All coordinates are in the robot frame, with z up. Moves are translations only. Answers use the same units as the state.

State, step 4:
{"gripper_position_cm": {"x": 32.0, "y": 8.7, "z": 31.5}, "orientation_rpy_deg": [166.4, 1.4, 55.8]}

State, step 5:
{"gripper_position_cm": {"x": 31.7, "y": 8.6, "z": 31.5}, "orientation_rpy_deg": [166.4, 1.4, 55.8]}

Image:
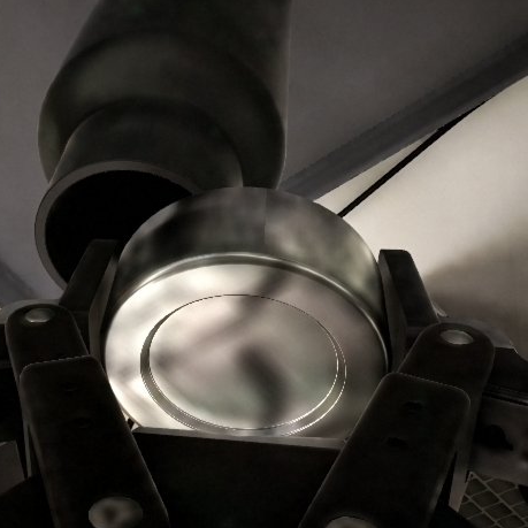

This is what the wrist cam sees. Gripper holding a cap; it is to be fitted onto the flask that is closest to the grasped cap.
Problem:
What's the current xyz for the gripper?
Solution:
{"x": 31.7, "y": 8.6, "z": 31.5}
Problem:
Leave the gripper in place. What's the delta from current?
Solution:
{"x": 0.0, "y": 0.0, "z": 0.0}
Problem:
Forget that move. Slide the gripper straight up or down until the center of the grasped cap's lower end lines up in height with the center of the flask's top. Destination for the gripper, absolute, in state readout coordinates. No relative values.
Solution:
{"x": 31.7, "y": 8.6, "z": 29.4}
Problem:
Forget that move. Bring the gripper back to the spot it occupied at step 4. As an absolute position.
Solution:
{"x": 32.0, "y": 8.7, "z": 31.5}
